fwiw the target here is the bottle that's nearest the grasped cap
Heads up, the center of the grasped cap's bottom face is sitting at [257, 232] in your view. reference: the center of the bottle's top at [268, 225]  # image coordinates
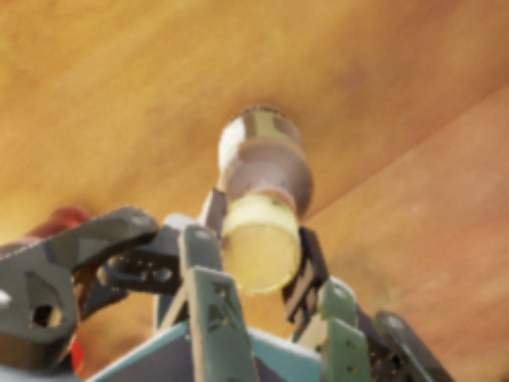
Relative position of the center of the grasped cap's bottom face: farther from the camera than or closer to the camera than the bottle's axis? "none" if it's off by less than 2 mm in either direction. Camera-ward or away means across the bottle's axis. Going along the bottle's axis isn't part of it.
none
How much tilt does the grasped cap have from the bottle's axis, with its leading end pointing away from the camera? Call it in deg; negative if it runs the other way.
-5
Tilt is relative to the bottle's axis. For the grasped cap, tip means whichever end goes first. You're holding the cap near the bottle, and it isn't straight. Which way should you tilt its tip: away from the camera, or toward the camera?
away
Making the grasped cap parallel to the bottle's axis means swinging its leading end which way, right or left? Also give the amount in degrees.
right, 1°
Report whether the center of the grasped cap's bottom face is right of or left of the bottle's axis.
left
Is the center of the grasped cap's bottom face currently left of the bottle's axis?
yes
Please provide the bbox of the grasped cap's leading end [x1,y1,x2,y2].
[217, 195, 297, 266]
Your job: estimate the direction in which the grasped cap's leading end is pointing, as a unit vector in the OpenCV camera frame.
[-0.02, -0.32, 0.95]
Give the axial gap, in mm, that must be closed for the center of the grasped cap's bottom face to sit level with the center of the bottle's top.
8 mm
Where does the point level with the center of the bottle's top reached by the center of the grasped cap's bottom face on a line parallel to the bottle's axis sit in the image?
[257, 224]
